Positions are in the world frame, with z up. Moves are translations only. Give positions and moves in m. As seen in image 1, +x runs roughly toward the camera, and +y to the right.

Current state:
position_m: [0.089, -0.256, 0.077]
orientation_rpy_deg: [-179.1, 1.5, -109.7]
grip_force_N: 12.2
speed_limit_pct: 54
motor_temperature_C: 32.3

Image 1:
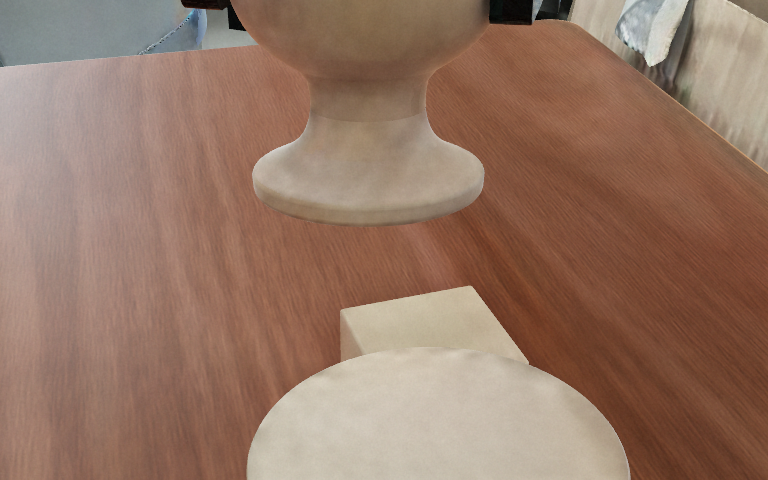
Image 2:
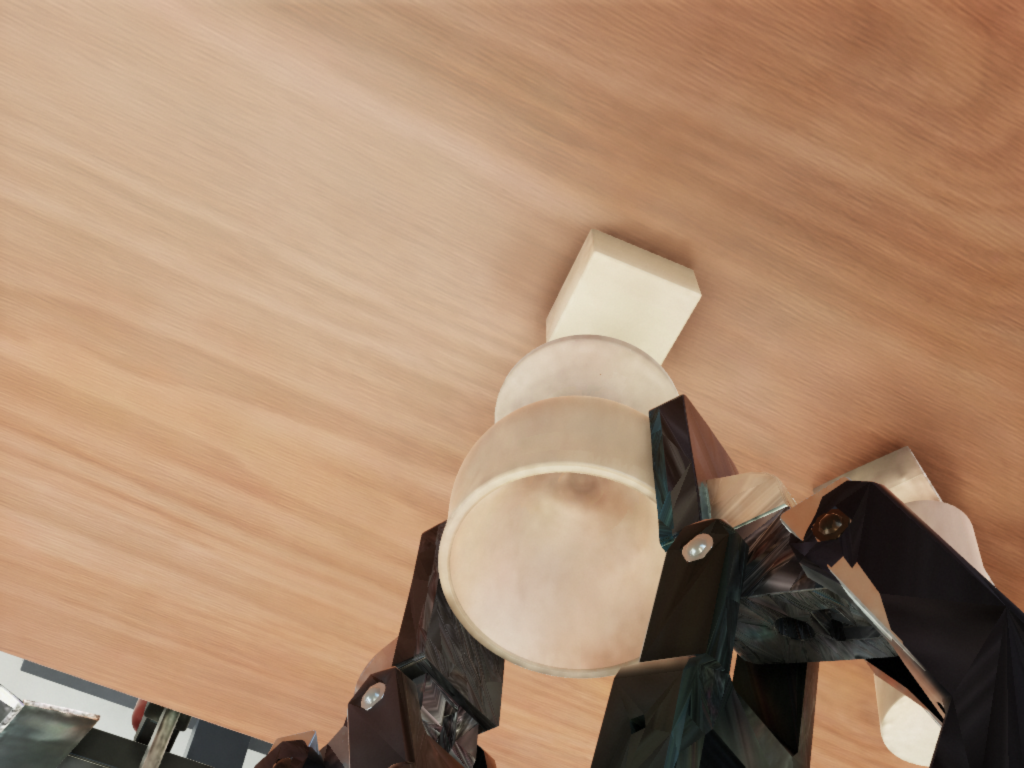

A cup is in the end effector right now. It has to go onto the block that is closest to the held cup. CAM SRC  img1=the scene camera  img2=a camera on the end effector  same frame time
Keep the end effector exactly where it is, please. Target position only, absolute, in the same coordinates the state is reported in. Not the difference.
[0.089, -0.256, 0.077]
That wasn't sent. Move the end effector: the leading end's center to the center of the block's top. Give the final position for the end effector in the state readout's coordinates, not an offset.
[0.092, -0.244, 0.046]
